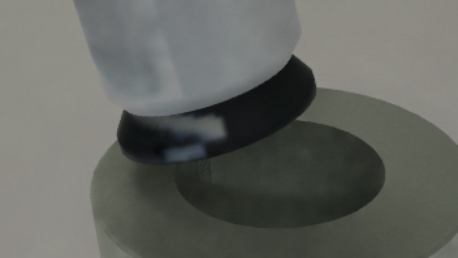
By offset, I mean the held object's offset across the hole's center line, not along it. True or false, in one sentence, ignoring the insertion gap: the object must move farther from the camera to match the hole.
False, it must not move farther from the camera.

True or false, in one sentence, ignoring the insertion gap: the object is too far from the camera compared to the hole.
True, it is too far from the camera.

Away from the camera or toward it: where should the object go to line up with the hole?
Toward it

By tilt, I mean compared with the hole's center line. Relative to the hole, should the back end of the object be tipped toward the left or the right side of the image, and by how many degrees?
Toward the right side, 14 degrees

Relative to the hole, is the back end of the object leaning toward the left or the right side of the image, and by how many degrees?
Toward the left side, 14 degrees

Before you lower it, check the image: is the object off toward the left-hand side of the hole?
Yes

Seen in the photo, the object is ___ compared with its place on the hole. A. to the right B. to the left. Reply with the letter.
B

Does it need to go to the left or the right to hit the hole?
right

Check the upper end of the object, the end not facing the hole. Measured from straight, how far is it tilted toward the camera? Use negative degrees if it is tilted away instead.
-6°

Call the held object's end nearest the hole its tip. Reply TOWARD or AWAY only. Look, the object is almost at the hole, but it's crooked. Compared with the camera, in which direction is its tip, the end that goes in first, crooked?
TOWARD

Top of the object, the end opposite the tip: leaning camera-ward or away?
Away
